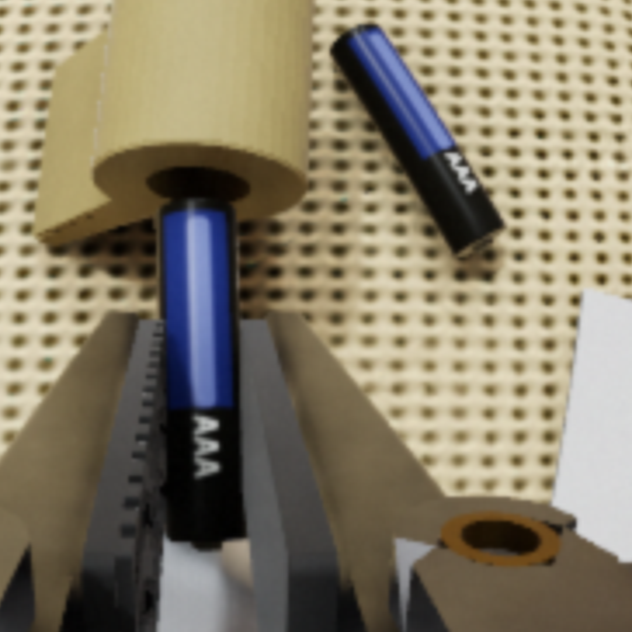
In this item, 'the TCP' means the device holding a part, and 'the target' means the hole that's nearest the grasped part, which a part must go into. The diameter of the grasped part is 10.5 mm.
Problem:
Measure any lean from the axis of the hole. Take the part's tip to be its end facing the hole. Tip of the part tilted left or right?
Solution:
Left
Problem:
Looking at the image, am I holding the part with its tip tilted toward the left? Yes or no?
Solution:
Yes
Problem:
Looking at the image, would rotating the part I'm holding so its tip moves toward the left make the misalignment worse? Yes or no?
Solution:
Yes
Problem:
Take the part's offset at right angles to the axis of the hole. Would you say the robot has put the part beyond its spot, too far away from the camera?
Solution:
No
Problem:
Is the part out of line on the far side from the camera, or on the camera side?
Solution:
On the camera side, 2.4 mm.
